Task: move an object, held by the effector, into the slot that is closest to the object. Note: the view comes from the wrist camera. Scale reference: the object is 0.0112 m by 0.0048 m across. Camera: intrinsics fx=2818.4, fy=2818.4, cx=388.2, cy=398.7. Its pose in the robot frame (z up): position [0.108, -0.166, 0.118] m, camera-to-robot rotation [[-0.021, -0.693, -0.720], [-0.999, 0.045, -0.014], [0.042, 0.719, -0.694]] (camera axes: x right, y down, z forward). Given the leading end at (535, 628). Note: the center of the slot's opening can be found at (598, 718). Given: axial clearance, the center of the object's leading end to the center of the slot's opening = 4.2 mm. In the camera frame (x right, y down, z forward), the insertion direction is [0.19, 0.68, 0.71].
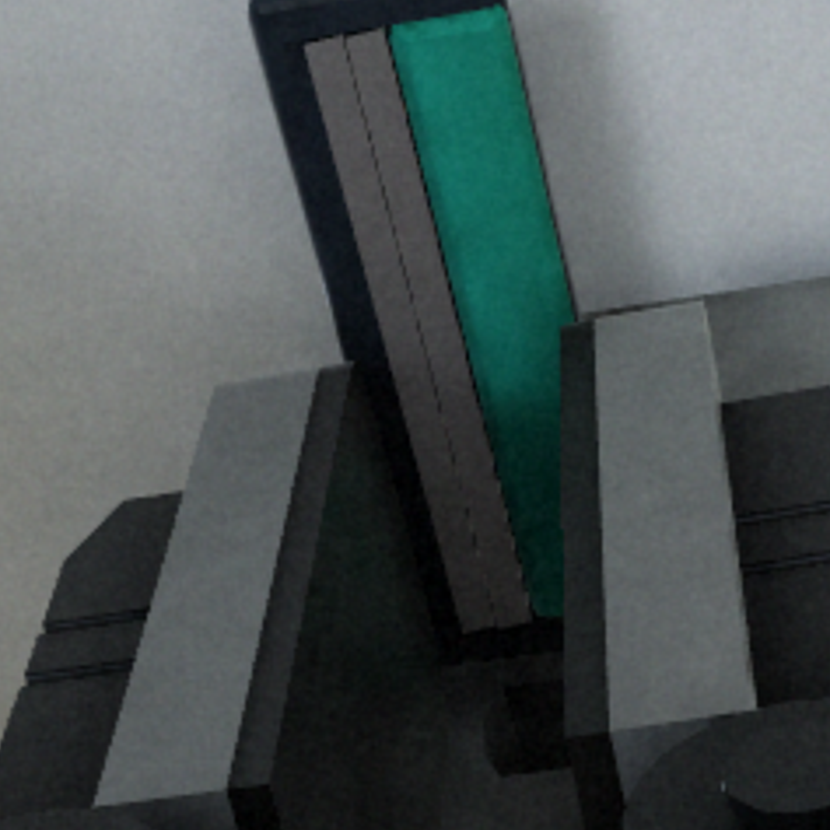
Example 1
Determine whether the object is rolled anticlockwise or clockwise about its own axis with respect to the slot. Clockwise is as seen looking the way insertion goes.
clockwise

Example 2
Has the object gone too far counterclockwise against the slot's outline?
No

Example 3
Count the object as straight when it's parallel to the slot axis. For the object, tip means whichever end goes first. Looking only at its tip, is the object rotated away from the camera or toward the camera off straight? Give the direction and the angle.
Toward the camera, 10°

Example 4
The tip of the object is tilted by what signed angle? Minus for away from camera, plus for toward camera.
+10°

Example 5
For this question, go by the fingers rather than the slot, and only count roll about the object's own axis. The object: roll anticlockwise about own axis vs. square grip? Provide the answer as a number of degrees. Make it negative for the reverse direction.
-1

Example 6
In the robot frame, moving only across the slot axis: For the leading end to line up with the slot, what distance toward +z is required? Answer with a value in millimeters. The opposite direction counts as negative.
+3

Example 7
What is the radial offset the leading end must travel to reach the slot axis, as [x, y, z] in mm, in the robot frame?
[0.4, -2.3, 3.1]

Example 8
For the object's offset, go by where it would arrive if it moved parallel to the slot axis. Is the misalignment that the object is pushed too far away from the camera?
Yes

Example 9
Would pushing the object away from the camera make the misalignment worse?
Yes
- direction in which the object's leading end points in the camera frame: [0.22, 0.79, 0.58]
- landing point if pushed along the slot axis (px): (548, 678)

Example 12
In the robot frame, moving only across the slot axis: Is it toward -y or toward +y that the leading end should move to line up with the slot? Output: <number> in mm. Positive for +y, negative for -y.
-2
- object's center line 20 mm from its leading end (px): (456, 314)
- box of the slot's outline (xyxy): [482, 663, 718, 774]
